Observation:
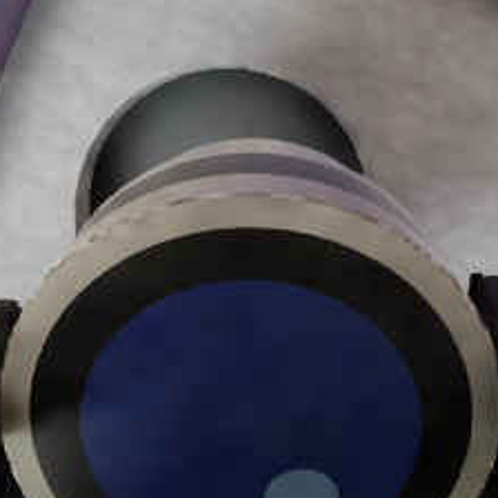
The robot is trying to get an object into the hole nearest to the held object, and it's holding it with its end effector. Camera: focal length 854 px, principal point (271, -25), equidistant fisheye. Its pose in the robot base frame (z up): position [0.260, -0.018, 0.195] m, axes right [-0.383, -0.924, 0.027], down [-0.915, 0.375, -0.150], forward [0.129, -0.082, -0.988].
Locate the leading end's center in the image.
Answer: (253, 291)
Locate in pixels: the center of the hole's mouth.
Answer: (225, 217)
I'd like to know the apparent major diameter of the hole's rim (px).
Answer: 306 px
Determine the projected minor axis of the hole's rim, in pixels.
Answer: 297 px
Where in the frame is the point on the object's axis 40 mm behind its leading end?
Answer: (250, 409)
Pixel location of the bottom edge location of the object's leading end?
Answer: (253, 426)
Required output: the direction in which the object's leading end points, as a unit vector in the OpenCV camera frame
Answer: [-0.01, 0.02, 1.00]
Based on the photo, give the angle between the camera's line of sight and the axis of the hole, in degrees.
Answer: 8 deg
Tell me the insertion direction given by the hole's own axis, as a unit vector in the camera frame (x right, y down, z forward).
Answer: [-0.03, 0.15, 0.99]
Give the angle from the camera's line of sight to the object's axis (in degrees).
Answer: 20 deg
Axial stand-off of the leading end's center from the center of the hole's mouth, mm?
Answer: Unclear from nearly end-on: probably 25 to 42 mm. A side view would help.
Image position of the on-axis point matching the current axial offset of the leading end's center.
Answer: (221, 241)
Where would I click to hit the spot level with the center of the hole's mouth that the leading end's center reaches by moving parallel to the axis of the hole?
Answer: (252, 259)
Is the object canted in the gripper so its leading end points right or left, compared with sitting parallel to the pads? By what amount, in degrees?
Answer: 0 deg
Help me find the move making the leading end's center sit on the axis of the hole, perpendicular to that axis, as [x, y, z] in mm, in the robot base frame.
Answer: [9.2, 1.5, 0.0]
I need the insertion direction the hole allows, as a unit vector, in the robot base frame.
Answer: [0.00, 0.00, -1.00]
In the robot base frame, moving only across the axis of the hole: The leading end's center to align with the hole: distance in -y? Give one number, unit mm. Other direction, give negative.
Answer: -1
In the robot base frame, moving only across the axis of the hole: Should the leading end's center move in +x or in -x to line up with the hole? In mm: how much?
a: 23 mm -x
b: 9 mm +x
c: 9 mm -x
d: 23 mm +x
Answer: b
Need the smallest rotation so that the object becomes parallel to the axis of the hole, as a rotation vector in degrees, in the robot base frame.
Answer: [4, 7, 0]
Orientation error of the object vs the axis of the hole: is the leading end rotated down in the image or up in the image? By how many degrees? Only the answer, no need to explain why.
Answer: Up, 7 deg
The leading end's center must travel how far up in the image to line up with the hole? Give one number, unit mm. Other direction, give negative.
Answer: 8
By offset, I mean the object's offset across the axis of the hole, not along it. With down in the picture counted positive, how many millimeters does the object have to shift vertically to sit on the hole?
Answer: -8 mm
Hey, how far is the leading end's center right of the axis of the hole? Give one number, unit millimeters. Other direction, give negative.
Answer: 5
